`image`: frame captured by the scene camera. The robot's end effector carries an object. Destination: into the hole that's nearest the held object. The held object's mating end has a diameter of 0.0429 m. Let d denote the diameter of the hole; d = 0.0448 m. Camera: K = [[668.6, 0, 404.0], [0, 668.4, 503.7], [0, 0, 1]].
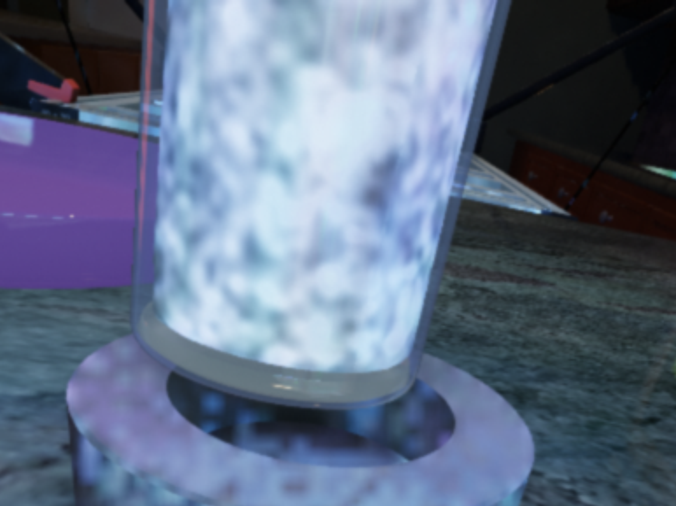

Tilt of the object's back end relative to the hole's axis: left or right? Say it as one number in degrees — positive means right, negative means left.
3.0
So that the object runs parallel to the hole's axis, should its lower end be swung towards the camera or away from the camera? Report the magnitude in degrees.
Away, 4.1 deg
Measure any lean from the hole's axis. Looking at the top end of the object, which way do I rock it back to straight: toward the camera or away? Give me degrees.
Toward the camera, 4.1°
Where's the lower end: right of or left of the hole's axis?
Left
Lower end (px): (278, 361)
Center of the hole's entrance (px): (316, 395)
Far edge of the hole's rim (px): (319, 346)
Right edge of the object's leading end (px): (407, 386)
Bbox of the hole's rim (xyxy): [166, 342, 455, 467]
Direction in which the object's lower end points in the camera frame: [-0.23, 0.86, 0.45]
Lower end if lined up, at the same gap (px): (319, 371)
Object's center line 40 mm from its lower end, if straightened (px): (306, 56)
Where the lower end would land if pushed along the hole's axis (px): (275, 385)
